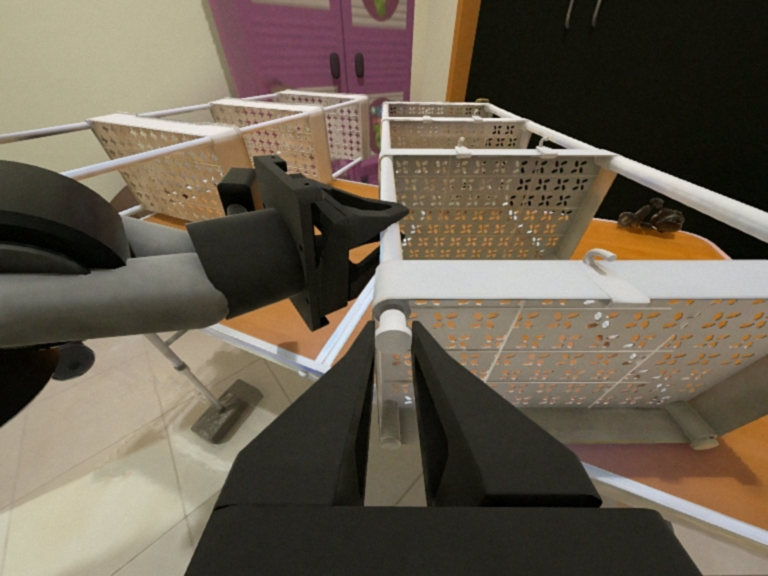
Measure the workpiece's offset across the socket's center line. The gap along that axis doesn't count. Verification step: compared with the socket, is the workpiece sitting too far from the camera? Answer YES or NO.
YES
